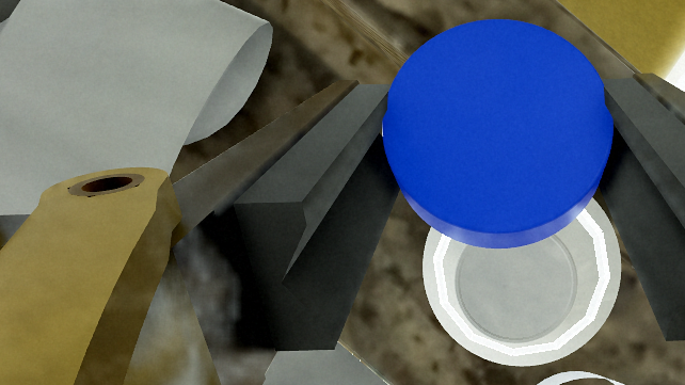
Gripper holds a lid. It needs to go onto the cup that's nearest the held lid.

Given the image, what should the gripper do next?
Swing the lid's rear end 9° toward the bottom of the picture, pivoting on its leading end. Move the lid 5.2 mm right and 25.5 mm toward the bottom of the picture. Then guide it straight on.
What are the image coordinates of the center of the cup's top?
(522, 267)
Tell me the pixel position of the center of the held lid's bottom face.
(498, 145)
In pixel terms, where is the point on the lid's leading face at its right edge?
(605, 145)
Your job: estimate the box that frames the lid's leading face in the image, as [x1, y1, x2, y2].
[391, 48, 605, 248]
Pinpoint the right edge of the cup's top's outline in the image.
(610, 267)
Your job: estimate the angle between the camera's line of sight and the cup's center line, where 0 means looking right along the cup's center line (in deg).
5
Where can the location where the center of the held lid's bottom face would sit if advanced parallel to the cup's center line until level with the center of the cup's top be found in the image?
(498, 153)
